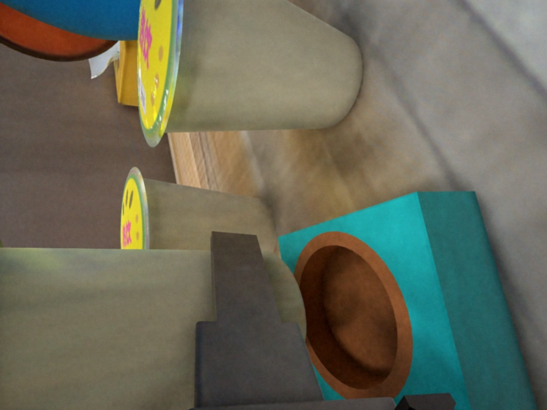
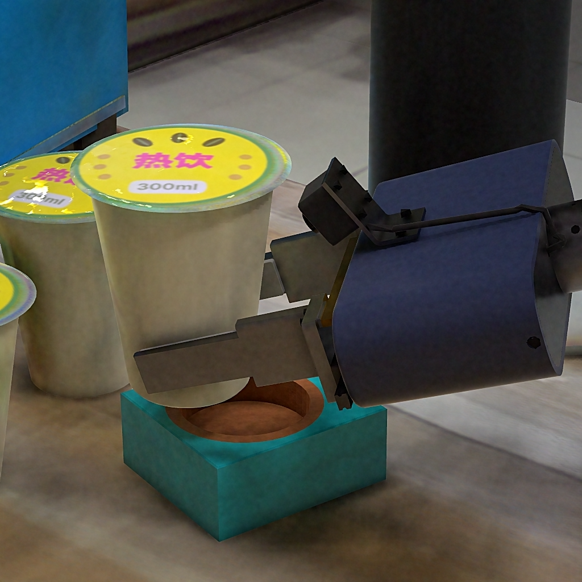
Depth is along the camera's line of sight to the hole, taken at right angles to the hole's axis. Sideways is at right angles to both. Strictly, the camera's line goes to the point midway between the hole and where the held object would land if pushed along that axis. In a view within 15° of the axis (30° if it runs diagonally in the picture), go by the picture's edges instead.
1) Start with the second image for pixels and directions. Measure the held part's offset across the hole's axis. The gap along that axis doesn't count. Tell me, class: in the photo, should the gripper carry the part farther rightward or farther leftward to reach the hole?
It should carry it farther rightward.

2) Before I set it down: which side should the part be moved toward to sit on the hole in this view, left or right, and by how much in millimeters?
Right, 24.6 millimeters

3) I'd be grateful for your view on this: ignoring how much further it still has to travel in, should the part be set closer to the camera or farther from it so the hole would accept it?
farther

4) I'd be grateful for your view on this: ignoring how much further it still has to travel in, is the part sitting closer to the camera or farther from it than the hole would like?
closer

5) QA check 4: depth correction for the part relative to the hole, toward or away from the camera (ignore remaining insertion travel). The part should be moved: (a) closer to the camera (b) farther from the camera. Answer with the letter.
b
